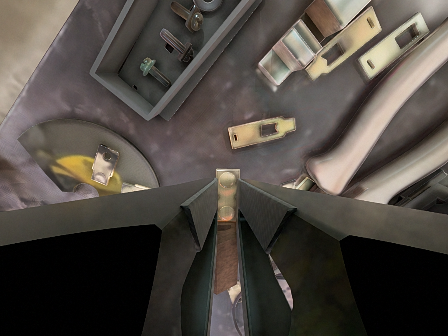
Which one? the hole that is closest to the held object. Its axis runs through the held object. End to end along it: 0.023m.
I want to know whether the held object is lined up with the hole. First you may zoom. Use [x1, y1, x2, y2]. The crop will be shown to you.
[170, 160, 270, 260]
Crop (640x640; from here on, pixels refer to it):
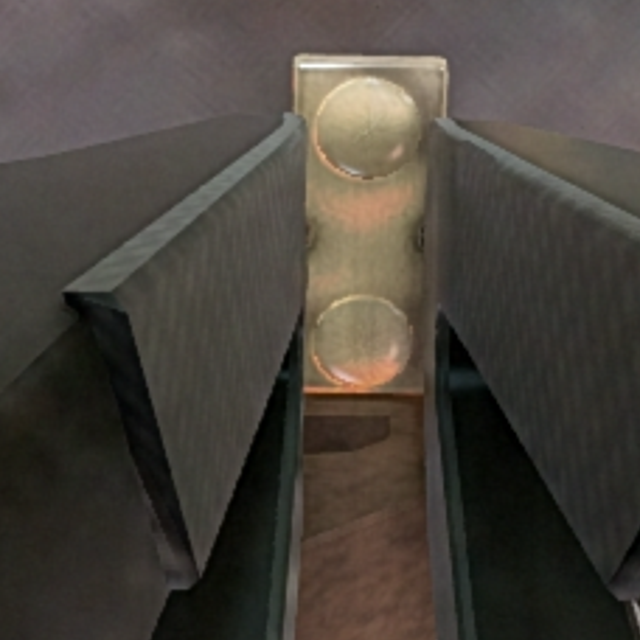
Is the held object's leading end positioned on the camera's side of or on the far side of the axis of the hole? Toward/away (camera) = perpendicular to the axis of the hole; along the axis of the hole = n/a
Far side
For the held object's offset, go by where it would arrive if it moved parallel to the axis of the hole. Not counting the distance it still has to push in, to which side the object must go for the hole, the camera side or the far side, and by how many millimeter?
To the camera side, 3 mm.
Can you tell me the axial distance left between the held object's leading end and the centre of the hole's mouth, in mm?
1
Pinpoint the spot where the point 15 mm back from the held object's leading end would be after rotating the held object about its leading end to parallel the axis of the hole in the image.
[365, 193]
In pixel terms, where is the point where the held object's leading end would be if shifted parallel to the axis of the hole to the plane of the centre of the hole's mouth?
[361, 402]
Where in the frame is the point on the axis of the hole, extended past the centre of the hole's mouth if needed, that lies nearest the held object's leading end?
[304, 423]
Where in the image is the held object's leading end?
[361, 391]
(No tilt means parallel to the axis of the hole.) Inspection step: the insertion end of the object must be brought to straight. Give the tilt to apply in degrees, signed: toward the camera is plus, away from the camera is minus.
-4°
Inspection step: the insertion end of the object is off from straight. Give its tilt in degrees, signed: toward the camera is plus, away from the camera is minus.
4°
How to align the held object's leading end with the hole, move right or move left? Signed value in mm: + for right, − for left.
-4
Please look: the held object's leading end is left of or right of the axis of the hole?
Right
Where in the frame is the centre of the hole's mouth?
[304, 434]
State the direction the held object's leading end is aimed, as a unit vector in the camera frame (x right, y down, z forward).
[-0.02, 0.95, 0.30]
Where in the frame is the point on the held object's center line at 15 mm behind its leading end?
[367, 187]
